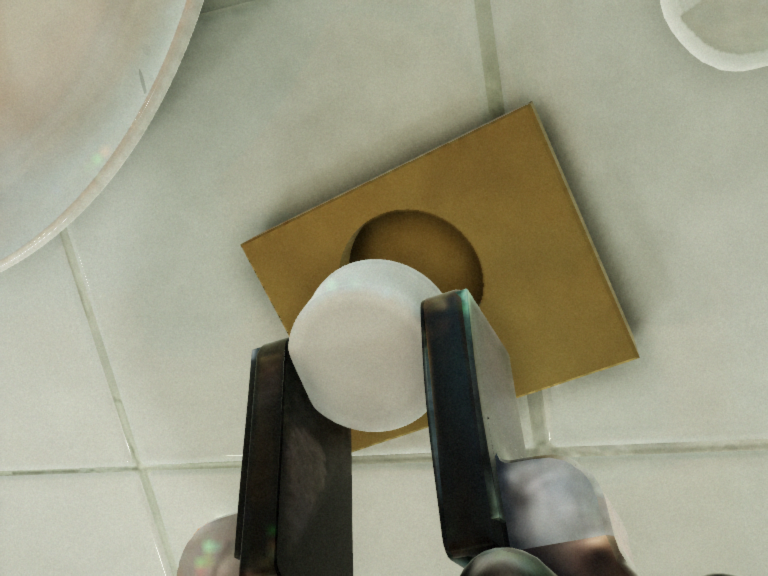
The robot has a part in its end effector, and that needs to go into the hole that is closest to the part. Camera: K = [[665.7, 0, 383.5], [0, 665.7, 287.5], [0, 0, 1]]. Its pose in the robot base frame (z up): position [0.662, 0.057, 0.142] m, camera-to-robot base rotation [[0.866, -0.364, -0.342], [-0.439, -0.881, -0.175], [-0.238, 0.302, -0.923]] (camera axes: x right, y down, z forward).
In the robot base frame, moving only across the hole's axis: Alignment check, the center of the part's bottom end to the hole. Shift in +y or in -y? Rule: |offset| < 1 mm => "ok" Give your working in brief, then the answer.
Move right ≈ -0.6 mm, along [0.89, -0.45, 0.00]
Move down in the image ≈ -0.3 mm, along [-0.45, -0.89, 0.00]
y: -0.6 × -0.45 + -0.3 × -0.89 = 0.5 mm
Final answer: ok

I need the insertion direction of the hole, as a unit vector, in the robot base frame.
[0.00, 0.00, -1.00]

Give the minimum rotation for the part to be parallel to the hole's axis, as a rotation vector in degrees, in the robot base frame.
[-3, -1, 0]

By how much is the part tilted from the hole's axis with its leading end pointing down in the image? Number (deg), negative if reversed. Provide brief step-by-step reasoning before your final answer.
Leading end at (380, 330)
10 mm back along its center line: (367, 356)
If it were straight, that would be at (365, 353)
The difference has a component of 2.2 px down in the image
At about 5.85 px/mm, that's 2.2 / 5.85 = 0.4 mm
Its rear end leans asin(0.4 / 10) = 2° that way, so its leading end points up in the image
Final answer: -2

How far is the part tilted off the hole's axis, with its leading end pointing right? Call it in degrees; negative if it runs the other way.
-2

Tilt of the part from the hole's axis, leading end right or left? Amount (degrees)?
Left, 2 degrees

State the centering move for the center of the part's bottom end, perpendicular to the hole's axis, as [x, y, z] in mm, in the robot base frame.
[-0.4, 0.6, 0.0]

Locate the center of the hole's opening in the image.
(409, 282)

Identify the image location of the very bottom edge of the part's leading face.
(381, 397)

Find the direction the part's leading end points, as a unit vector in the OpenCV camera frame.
[0.20, -0.34, 0.92]

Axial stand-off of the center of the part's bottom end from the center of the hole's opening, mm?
26.9 mm
